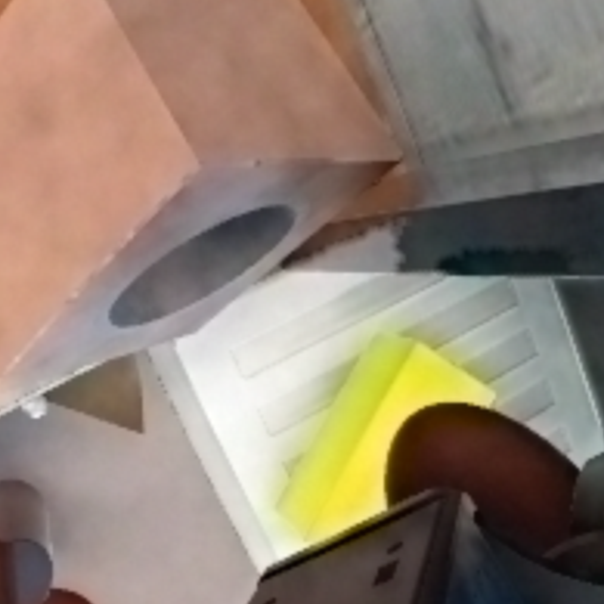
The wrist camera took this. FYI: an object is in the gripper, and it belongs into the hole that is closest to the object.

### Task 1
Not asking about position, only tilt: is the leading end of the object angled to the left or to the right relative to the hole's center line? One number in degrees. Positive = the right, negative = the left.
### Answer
-4
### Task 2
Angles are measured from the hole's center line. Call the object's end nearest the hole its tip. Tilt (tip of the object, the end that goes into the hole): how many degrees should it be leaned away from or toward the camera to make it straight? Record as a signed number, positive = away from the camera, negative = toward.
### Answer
10°
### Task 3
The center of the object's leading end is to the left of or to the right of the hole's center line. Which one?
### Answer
Right
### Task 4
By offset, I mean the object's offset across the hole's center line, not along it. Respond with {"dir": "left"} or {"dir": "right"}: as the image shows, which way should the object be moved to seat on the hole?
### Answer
{"dir": "left"}
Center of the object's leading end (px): [412, 414]
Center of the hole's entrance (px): [203, 268]
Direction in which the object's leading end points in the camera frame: [-0.58, -0.81, -0.11]
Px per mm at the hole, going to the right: 5.3
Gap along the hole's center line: 43.5 mm
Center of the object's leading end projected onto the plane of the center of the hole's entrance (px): [288, 215]
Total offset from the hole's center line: 18.7 mm
